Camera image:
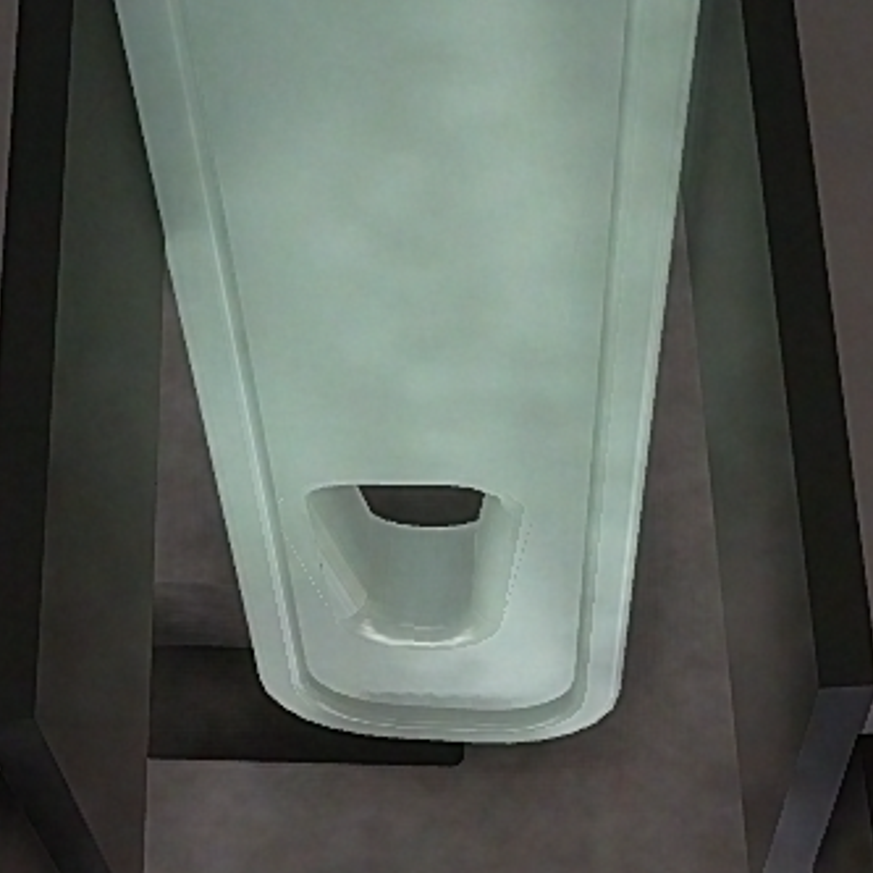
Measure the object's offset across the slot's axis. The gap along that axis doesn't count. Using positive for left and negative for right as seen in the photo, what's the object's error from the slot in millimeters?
-9 mm
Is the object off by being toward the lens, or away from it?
Toward the lens, 1 mm.
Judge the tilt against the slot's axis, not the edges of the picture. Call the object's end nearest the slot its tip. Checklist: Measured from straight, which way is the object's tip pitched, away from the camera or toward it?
The tip is pitched 6.9° toward the camera.
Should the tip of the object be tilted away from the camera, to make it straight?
Yes
